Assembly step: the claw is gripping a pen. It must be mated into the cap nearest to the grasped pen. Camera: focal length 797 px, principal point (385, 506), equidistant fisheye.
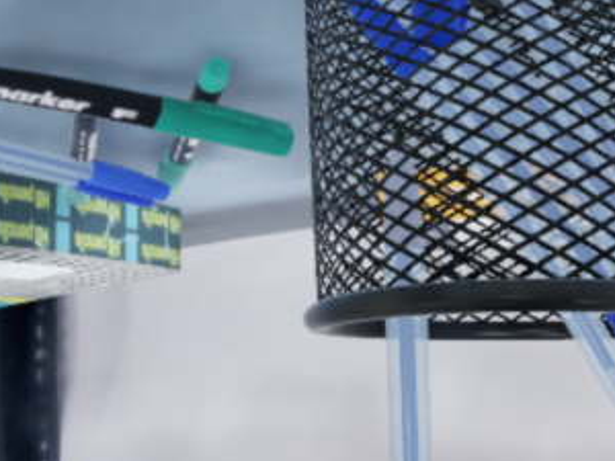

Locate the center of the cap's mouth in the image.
(437, 41)
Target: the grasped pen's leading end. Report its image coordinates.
(398, 119)
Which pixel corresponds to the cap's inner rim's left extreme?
(416, 41)
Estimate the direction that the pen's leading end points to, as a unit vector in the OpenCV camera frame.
[-0.04, -0.98, -0.21]
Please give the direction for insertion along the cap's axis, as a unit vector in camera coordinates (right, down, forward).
[-0.02, -0.99, -0.16]
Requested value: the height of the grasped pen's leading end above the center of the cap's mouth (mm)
16.3
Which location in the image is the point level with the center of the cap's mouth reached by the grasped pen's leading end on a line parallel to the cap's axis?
(396, 40)
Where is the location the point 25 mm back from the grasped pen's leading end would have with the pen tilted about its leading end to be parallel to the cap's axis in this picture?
(401, 250)
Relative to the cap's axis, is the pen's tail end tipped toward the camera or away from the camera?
Away
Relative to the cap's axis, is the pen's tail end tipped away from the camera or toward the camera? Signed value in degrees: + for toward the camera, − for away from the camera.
-3.1
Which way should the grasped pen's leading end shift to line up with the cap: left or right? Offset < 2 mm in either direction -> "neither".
Right
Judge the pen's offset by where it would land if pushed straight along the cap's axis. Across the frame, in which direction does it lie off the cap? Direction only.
left
